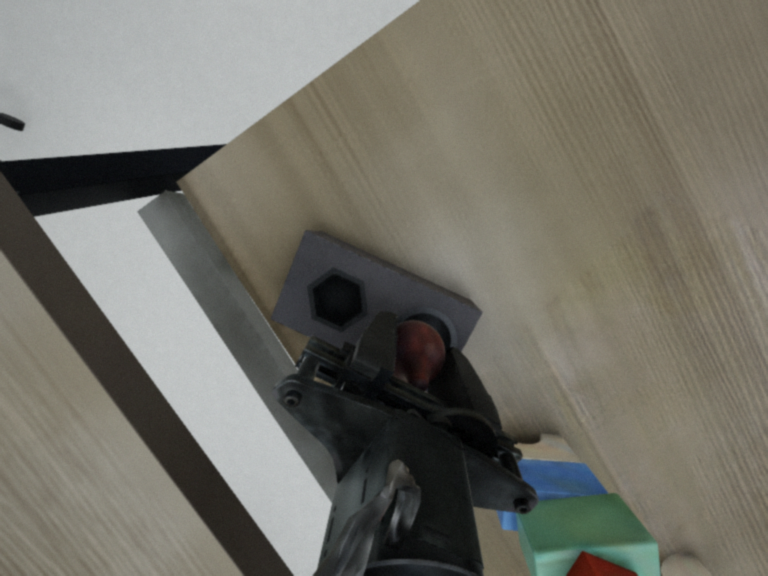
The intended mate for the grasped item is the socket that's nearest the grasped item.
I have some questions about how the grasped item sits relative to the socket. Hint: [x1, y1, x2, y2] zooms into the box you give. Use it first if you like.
[330, 240, 480, 390]
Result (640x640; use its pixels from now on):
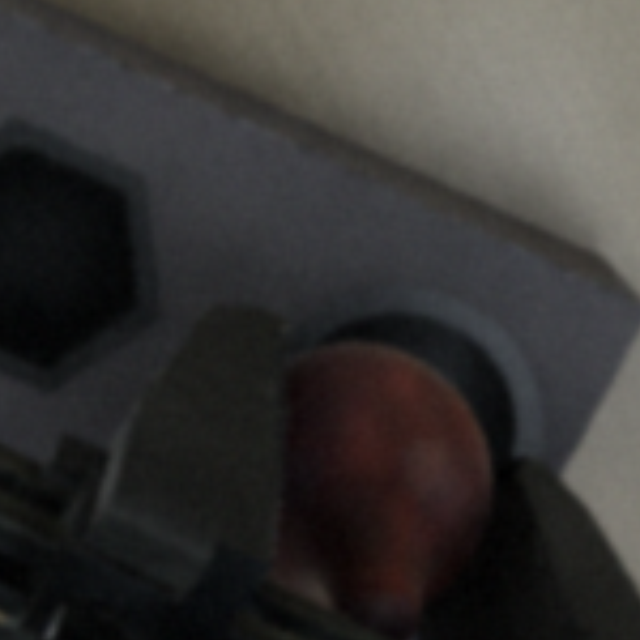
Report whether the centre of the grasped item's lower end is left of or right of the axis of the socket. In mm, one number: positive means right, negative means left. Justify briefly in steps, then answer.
Leading end at x=351, y=442, socket at x=396, y=427
Gap along the axis ≈ 23.6 mm
Pushed straight in, it lands at x=349, y=387
Its miss has a component of 43.5 px left
Scale that way ≈ 6.83 px/mm
Offset = 43.5 / 6.83 = 6.4 mm
Answer: -6.4
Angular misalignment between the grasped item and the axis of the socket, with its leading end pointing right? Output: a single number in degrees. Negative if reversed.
-3
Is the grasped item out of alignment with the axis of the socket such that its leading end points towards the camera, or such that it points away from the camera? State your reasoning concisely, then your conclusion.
If it were straight, the grasped item would be seen about 20° from end-on
It's seen about 28° from end-on
Its tail end leans 28 - 20 = 8° away from the camera, so its leading end points towards the camera
Answer: towards
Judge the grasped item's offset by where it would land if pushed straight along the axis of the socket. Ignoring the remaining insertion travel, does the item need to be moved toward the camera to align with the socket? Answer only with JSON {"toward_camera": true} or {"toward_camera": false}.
{"toward_camera": false}
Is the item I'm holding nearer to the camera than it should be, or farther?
It's nearer than it should be.
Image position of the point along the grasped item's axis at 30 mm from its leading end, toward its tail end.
x=371, y=574
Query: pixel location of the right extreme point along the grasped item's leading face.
x=464, y=432
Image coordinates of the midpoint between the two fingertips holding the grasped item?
x=360, y=446
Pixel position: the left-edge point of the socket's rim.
x=279, y=434
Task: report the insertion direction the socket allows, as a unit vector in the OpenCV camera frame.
[0.08, -0.16, 0.98]
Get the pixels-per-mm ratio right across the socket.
6.8
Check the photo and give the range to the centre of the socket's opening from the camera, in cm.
19.5 cm
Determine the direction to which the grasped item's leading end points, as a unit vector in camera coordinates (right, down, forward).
[0.02, -0.30, 0.95]
